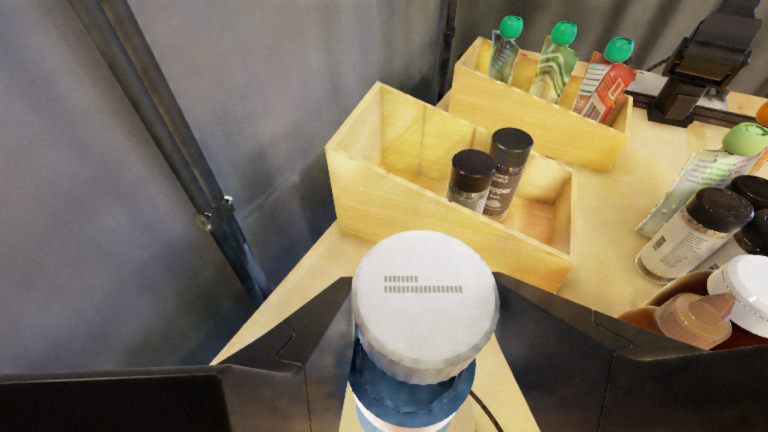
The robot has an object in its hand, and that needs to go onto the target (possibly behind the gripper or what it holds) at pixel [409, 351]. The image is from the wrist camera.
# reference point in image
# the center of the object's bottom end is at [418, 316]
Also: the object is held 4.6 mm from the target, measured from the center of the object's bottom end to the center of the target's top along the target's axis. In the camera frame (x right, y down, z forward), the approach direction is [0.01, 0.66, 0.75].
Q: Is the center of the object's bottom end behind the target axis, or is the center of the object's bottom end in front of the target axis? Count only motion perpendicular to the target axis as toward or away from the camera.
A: Behind

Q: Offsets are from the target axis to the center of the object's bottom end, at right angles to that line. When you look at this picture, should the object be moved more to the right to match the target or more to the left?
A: left

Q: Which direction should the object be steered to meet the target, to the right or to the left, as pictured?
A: It should be steered to the left.

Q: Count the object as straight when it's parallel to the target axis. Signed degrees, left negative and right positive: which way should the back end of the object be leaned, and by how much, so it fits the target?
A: -1.5°

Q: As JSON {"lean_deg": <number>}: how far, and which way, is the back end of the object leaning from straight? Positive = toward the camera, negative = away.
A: {"lean_deg": 4.6}

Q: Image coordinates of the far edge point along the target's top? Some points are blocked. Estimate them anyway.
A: [416, 301]

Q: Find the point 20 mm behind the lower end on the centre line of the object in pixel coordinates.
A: [424, 291]

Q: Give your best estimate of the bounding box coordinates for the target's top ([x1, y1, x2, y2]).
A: [355, 301, 464, 412]

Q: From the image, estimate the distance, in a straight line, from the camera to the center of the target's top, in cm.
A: 11.7 cm

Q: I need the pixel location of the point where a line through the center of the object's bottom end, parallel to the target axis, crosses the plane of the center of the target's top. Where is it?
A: [417, 323]

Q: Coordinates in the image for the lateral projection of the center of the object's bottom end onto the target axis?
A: [410, 345]
